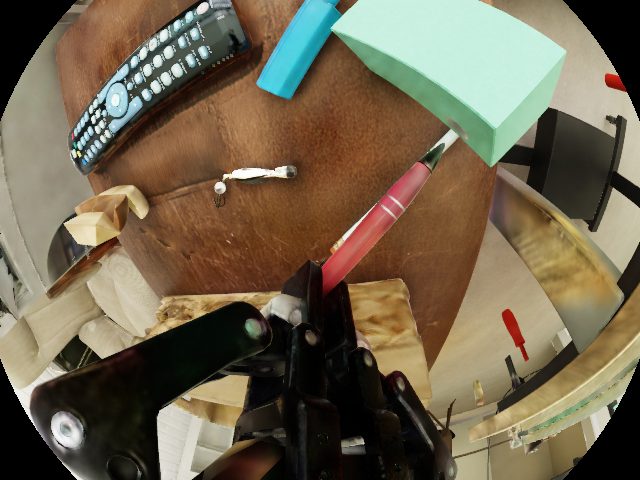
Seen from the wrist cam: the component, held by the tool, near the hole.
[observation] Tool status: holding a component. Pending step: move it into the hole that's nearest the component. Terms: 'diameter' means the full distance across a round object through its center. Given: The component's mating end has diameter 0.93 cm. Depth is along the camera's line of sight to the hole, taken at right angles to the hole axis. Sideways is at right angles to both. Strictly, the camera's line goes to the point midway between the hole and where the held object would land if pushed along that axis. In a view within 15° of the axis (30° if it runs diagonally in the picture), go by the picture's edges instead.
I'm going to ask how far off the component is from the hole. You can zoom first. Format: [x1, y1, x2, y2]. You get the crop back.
[390, 110, 500, 220]
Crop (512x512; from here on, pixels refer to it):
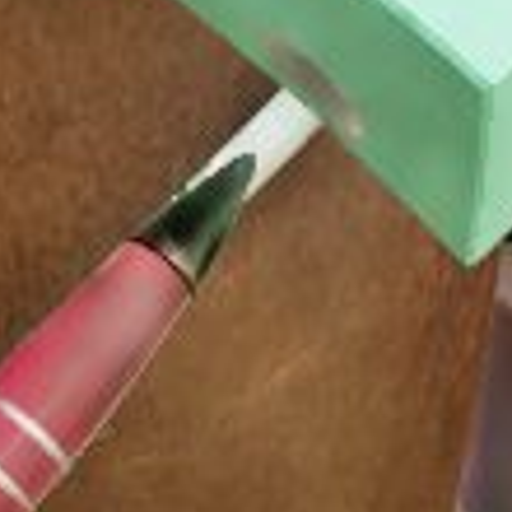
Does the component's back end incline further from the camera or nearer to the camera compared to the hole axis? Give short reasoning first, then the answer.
If it were straight, the component would be seen about 81° from end-on
It's seen about 64° from end-on
Its back end leans 81 - 64 = 17° nearer to the camera, so its leading end points further from the camera
Final answer: Nearer
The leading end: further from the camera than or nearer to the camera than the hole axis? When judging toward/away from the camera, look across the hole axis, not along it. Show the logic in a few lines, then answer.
Leading end at [256, 150], hole at [315, 86]
Gap along the axis ≈ 8.1 mm
Pushed straight in, it lands at [311, 97]
Its miss has a component of 10.3 px further from the camera
Scale that way ≈ 2.23 px/mm
Offset = 10.3 / 2.23 = 4.6 mm
Final answer: Further
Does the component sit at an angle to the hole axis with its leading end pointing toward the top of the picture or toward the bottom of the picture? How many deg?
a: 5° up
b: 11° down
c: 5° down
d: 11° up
a
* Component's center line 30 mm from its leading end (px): [72, 372]
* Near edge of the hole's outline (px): [325, 75]
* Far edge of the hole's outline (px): [305, 95]
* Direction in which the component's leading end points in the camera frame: [0.64, -0.74, -0.20]
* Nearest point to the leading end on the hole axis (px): [258, 142]
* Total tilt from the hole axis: 18°
